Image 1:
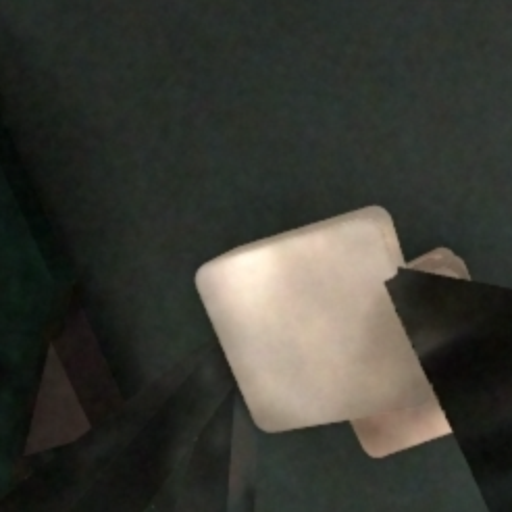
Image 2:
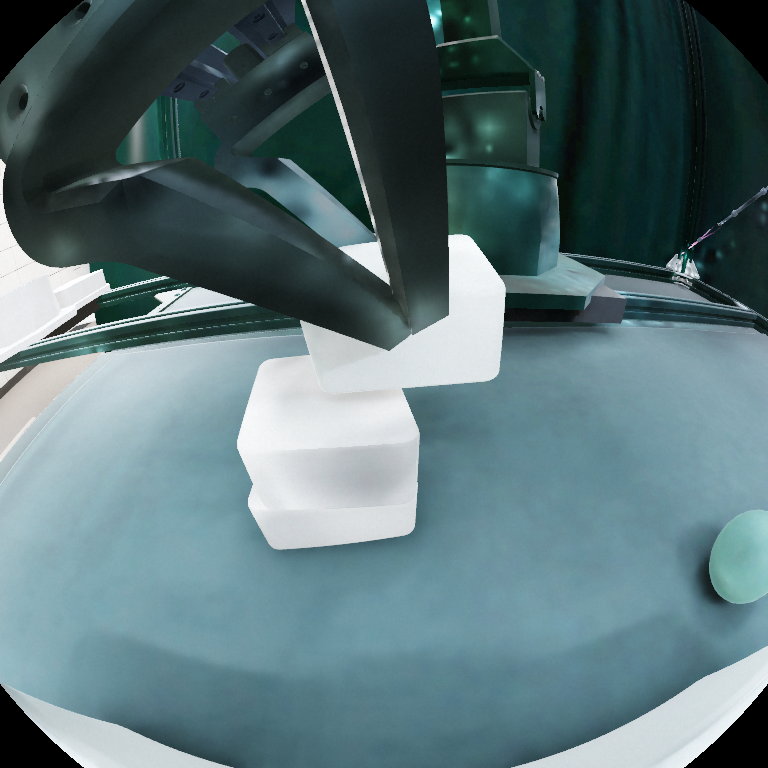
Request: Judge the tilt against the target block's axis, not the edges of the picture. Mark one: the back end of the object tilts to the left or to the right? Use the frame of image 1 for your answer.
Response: right
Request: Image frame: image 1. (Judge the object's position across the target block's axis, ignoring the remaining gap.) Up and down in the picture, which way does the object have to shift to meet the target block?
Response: Down
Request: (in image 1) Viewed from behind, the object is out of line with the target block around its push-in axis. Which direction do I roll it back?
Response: Counterclockwise
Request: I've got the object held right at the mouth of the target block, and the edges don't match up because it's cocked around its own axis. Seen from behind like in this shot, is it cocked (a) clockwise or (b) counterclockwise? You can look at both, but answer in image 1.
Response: a
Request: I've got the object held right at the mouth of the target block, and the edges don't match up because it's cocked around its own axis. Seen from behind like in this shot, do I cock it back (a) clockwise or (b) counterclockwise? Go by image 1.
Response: b
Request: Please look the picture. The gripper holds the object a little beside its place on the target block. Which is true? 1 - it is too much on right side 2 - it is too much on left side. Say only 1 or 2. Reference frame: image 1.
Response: 2
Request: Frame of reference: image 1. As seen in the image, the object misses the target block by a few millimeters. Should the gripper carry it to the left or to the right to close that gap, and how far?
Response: To the right, 17.9 mm
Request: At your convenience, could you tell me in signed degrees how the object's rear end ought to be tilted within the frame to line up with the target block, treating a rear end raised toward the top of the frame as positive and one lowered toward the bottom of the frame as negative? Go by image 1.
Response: +3°
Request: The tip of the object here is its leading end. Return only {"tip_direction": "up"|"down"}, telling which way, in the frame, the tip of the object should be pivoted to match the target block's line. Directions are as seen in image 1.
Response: {"tip_direction": "down"}
